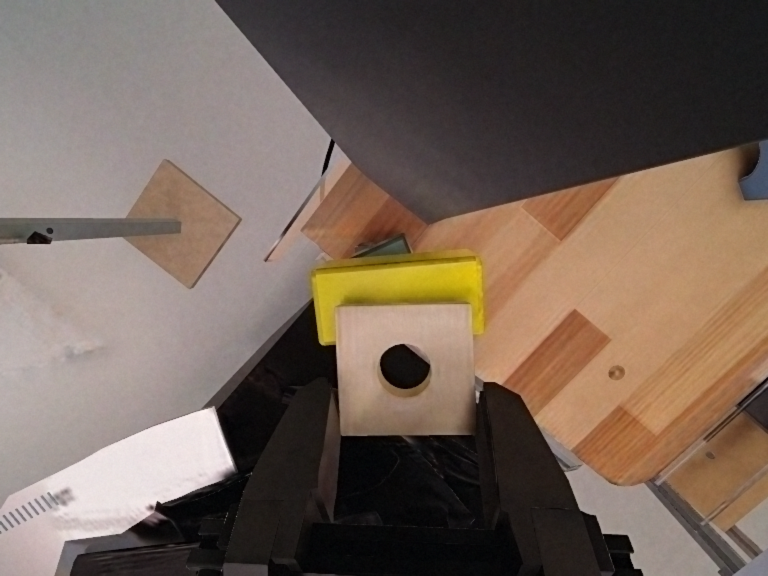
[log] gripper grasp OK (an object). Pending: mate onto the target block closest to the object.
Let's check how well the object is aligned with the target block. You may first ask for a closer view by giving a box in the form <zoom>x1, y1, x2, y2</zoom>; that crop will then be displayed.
<zoom>200, 210, 510, 520</zoom>
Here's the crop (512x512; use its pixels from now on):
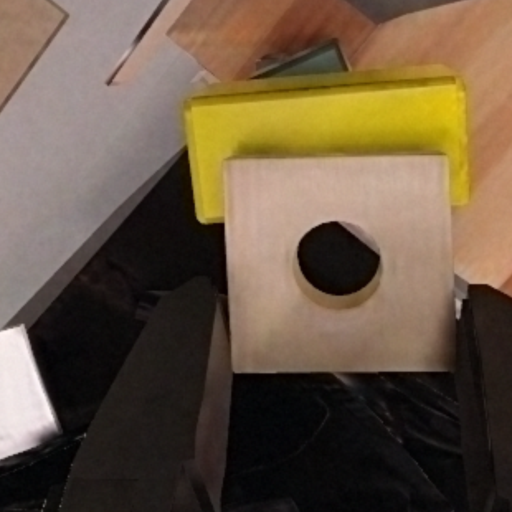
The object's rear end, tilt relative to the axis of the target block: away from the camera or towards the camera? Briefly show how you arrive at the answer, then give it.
If it were straight, the object would be seen about 21° from end-on
It's seen about 13° from end-on
Its rear end leans 21 - 13 = 8° towards the camera, so its leading end points away from the camera
=> towards
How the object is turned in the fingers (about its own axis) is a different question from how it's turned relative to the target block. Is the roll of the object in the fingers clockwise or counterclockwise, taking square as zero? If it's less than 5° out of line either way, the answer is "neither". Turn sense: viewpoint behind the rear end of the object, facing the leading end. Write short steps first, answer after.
Across its leading end, its midline runs from [235, 254] to [447, 250]
Square in the fingers, that would run from [235, 252] to [447, 252]
So it's rolled about 1° counterclockwise
=> neither
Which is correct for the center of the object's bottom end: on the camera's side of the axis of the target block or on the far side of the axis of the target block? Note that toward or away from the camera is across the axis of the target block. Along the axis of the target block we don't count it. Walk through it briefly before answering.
Leading end at [339, 252], target block at [326, 153]
Gap along the axis ≈ 5.9 mm
Pushed straight on, it lands at [340, 242]
Its miss has a component of 88.3 px away from the camera
Scale that way ≈ 4.49 px/mm
Offset = 88.3 / 4.49 = 19.7 mm
=> far side
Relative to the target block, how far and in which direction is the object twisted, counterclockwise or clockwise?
It's twisted 2° clockwise.
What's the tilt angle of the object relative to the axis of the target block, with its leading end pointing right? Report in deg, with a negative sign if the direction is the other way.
2
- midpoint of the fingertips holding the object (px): [341, 317]
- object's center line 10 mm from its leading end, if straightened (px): [339, 271]
